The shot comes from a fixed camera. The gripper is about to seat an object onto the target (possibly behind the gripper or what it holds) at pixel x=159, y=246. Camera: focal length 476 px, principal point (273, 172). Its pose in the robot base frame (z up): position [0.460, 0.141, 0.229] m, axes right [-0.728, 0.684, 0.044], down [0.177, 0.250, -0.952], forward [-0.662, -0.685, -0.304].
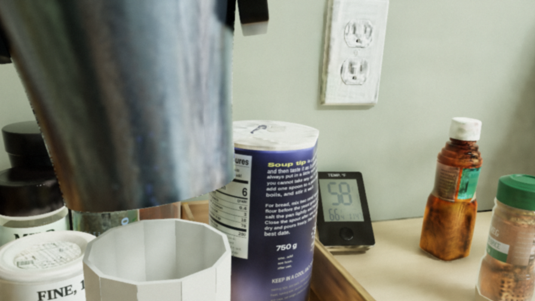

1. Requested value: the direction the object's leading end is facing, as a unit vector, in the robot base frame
[-0.05, 0.18, -0.98]
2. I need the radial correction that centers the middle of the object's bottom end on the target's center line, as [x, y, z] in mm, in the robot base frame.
[0.5, 3.1, 0.0]
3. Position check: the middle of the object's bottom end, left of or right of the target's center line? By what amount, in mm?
Left, 1 mm
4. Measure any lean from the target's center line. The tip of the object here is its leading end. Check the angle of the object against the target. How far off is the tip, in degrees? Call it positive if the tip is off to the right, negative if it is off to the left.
+8°
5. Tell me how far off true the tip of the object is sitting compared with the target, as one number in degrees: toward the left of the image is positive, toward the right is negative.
-8°
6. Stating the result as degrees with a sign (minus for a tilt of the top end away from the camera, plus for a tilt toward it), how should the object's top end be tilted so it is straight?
+7°
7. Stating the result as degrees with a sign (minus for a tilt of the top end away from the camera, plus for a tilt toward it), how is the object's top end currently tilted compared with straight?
-7°
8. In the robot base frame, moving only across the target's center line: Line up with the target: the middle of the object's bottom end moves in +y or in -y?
+y
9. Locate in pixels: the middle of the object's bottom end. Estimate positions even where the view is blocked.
(153, 186)
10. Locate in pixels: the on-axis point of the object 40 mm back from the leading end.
(127, 42)
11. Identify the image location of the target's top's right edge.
(230, 242)
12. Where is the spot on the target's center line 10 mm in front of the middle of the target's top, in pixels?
(158, 215)
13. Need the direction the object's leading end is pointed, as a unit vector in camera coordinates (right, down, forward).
[0.12, 0.97, 0.21]
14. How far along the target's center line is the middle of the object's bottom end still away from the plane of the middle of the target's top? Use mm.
18 mm
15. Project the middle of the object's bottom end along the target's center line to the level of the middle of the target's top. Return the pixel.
(155, 242)
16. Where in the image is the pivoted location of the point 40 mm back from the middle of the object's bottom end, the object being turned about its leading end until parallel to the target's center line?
(148, 41)
